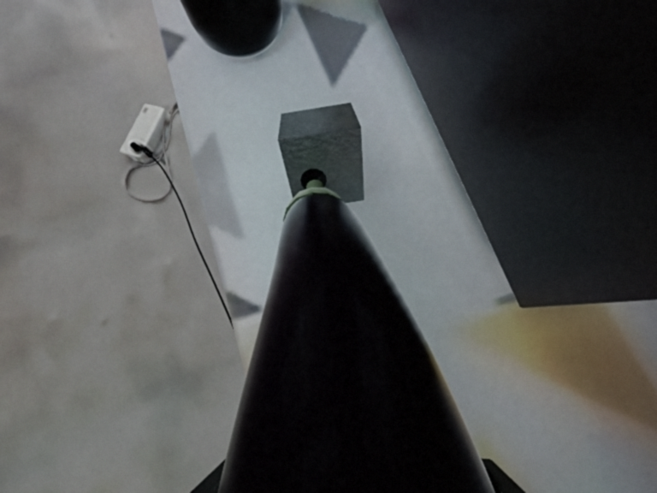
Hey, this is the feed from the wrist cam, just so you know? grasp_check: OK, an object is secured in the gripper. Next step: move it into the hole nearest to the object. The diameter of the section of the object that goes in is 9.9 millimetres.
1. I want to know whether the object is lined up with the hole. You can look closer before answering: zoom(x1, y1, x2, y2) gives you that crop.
zoom(270, 150, 370, 250)
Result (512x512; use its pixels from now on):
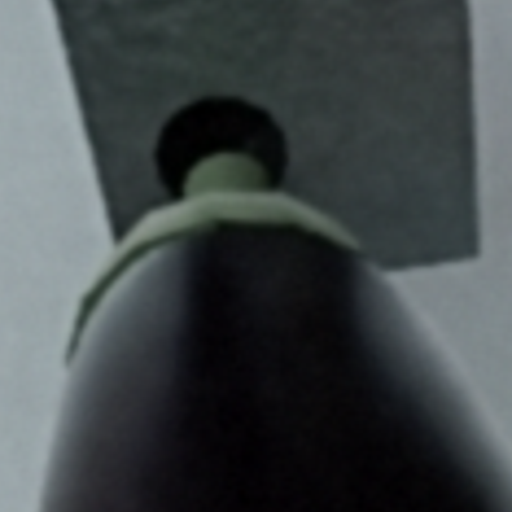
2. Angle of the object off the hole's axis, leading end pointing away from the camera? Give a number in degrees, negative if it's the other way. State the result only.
-1.3
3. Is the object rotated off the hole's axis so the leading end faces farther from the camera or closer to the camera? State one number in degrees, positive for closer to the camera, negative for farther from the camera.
1.3
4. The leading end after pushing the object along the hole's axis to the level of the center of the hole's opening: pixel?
(228, 183)
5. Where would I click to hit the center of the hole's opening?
(221, 157)
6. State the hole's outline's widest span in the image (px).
134 px
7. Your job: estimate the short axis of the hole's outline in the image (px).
117 px
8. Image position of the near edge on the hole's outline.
(217, 95)
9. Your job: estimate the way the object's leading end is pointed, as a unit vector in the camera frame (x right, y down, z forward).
[-0.06, -0.70, 0.71]
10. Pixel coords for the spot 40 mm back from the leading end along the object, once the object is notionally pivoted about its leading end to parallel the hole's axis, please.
(251, 483)
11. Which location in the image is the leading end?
(229, 192)
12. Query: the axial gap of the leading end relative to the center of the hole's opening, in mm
1.5 mm
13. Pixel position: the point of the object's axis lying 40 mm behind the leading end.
(245, 492)
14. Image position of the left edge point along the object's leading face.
(184, 194)
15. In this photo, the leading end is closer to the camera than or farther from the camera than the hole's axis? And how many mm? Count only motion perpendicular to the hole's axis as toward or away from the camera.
farther, 2.8 mm
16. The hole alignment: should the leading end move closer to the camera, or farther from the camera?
closer
